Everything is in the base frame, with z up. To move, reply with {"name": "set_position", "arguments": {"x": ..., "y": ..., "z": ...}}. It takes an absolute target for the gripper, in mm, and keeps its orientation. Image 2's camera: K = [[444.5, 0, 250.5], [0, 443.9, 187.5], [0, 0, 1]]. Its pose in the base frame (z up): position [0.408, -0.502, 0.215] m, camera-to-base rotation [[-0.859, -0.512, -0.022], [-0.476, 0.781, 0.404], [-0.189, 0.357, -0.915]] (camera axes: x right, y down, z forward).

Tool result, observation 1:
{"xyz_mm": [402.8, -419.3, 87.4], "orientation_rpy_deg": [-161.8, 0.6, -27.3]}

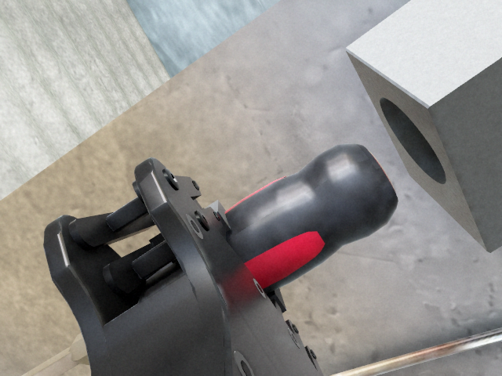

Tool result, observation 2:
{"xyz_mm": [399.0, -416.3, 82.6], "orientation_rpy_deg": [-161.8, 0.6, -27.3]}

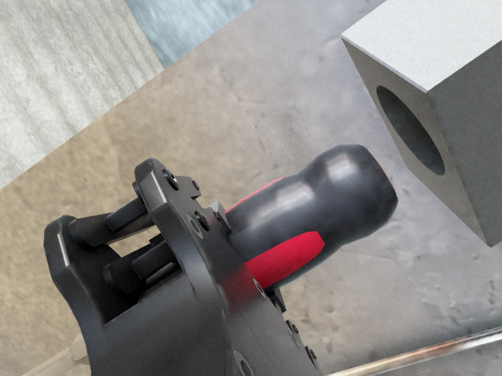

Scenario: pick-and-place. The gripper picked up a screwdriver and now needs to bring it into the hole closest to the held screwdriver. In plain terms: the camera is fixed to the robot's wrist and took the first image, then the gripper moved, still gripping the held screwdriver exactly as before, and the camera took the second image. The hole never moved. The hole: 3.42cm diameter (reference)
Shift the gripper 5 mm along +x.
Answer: {"name": "set_position", "arguments": {"x": 404.0, "y": -416.3, "z": 82.6}}
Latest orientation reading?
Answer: [-161.8, 0.6, -27.3]
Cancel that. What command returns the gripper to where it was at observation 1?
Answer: {"name": "set_position", "arguments": {"x": 402.8, "y": -419.3, "z": 87.4}}
